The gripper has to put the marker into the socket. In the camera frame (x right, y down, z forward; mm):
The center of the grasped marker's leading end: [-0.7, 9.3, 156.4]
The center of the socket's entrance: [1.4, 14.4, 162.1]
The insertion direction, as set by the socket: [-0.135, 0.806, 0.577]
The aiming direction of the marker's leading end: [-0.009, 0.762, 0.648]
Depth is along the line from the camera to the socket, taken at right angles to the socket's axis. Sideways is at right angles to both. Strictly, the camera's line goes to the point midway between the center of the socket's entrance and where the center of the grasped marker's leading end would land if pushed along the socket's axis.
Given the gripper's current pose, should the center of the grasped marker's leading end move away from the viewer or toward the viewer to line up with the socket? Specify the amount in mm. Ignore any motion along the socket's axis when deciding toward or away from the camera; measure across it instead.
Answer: away, 2.0 mm
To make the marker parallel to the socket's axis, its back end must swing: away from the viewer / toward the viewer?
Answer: away
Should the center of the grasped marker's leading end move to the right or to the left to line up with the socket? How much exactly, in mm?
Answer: right, 2.9 mm
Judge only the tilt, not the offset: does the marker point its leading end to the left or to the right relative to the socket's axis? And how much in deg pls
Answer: right, 7°
